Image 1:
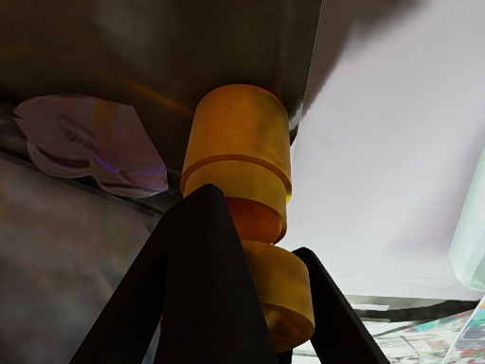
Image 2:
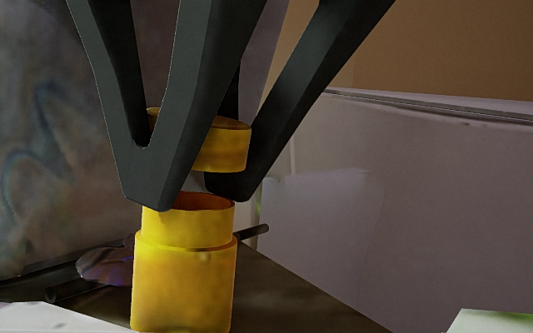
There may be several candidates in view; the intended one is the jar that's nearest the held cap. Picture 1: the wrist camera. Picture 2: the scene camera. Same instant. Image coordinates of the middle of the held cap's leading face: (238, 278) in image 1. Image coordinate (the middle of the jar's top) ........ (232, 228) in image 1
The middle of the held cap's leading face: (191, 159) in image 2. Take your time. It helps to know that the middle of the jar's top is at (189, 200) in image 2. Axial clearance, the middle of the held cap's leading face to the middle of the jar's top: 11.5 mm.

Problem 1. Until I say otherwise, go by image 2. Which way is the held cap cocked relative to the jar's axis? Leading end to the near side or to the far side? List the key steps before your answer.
If it were straight, the held cap would be seen about 81° from end-on
It's seen about 80° from end-on
Its back end leans 81 - 80 = 1° to the near side, so its leading end points to the far side
Answer: Far side
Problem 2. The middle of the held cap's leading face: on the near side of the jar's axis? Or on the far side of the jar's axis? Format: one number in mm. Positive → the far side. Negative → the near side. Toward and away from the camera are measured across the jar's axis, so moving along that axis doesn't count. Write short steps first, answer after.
Image 2: leading end at (191, 159), jar at (189, 200)
Image 1: leading end at (238, 278), jar at (232, 228)
Let g be the gap along the axis, d the offset away from image 2's camera, and s the offset to the right in image 2
s ≈ -0.2 mm
In image 2 it looks 10.8 mm out along the axis: 0.98 g + 0.21 d = 10.8
In image 1 it looks 2.1 mm across the axis (right is positive): -1.0 d - 0.02 s = 2.1
Solving: g = 11.5 mm, d = -2.1 mm
Answer: -2.1
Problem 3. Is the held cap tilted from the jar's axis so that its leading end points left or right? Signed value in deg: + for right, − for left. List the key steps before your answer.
Leading end at (191, 159)
10 mm back along its center line: (197, 121)
If it were straight, that would be at (194, 121)
The difference has a component of 3.2 px right
At about 3.87 px/mm, that's 3.2 / 3.87 = 0.8 mm
Its back end leans asin(0.8 / 10) = 5° that way, so its leading end points left
Answer: -5
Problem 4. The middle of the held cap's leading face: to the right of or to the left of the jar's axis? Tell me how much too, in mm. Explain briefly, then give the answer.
Leading end at (191, 159), jar at (189, 200)
Gap along the axis ≈ 11.5 mm
Pushed straight on, it lands at (188, 201)
Its miss has a component of 0.7 px left
Scale that way ≈ 3.77 px/mm
Offset = 0.7 / 3.77 = 0.2 mm
Answer: Left, 0.2 mm
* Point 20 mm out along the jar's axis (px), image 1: (225, 320)
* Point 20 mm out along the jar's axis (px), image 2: (194, 126)
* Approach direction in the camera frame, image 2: [-0.09, 0.98, 0.15]
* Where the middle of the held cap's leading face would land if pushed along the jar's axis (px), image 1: (241, 229)
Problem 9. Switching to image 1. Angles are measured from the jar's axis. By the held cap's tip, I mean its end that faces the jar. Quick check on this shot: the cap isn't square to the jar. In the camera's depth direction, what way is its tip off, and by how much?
Away from the camera, 5°
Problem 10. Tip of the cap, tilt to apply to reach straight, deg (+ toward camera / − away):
5°
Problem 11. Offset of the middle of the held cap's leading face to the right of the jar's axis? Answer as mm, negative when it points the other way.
+2.1
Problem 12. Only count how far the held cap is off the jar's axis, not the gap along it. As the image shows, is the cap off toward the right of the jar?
Yes
